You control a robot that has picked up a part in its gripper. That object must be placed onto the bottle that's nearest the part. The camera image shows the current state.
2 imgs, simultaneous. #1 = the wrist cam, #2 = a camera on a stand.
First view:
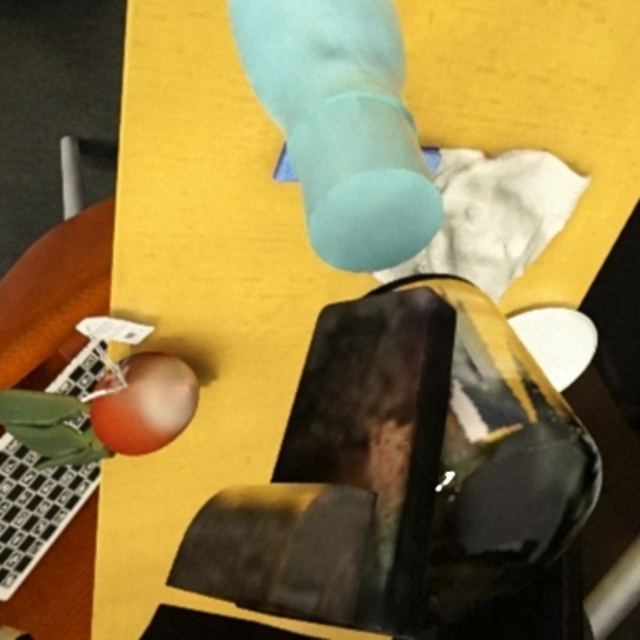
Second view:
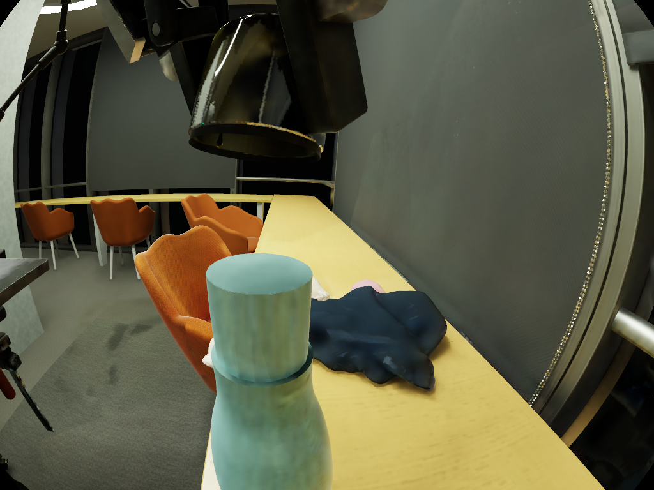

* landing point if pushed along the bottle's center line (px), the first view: (368, 227)
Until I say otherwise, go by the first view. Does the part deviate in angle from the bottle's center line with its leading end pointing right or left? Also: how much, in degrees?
8° left
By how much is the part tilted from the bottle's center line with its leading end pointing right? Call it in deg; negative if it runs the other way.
-8
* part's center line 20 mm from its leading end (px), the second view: (266, 86)
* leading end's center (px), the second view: (254, 152)
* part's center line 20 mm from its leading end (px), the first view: (450, 452)
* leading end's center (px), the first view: (404, 353)
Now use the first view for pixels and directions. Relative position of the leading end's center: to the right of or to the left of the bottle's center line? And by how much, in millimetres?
2.4 mm left
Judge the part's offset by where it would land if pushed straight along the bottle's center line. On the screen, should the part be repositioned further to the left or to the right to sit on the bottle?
It should be repositioned further to the right.
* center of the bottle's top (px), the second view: (259, 269)
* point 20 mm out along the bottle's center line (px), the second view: (260, 202)
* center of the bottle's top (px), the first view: (378, 224)
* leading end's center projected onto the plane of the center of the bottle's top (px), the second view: (251, 270)
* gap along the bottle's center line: 33.8 mm
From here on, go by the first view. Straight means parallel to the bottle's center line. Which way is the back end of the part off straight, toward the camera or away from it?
Toward the camera, by 4°.
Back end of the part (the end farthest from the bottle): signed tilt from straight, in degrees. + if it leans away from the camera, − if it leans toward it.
-4°
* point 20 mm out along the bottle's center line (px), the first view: (399, 291)
